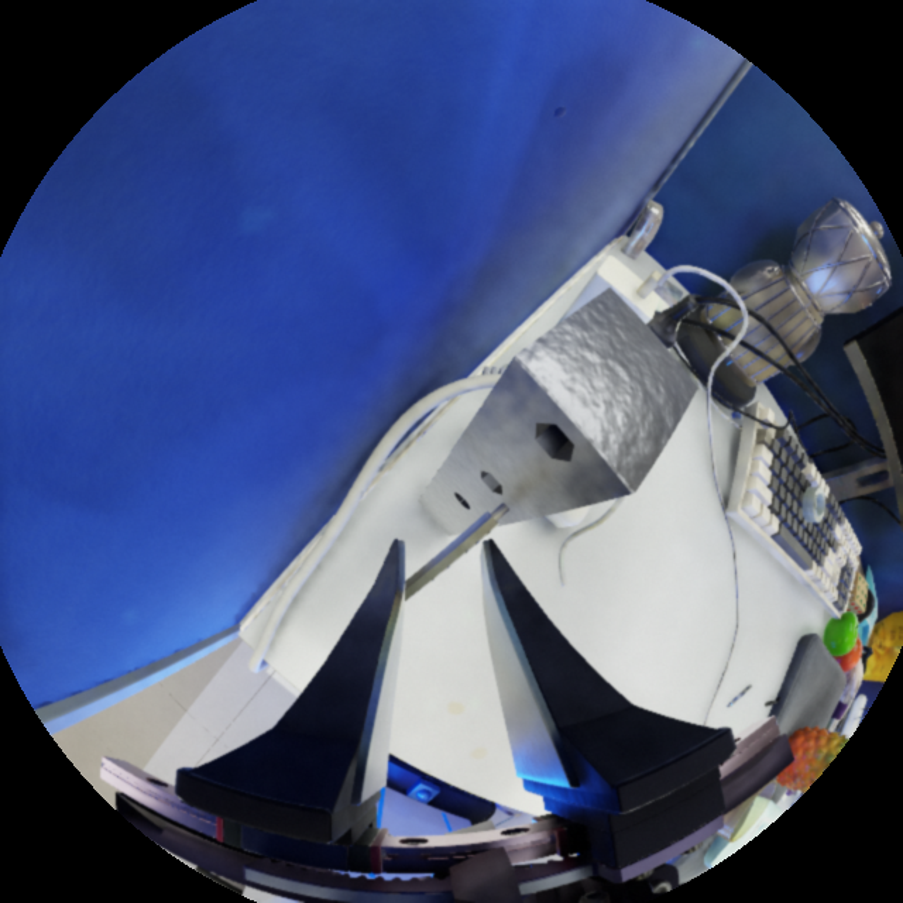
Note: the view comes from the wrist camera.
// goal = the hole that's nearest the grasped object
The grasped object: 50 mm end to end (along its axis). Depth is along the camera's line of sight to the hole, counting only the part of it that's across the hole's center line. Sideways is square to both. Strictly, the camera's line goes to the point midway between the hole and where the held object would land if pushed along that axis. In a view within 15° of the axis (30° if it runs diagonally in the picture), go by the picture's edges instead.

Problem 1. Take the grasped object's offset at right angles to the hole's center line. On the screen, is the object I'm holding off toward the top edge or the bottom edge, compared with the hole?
bottom

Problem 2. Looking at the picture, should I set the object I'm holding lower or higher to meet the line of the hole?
higher

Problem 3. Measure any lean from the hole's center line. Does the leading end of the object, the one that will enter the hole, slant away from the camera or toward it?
toward

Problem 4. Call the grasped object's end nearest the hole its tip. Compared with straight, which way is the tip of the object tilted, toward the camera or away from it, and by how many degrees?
Toward the camera, 18°

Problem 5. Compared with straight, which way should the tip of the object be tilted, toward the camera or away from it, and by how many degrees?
Away from the camera, 18°
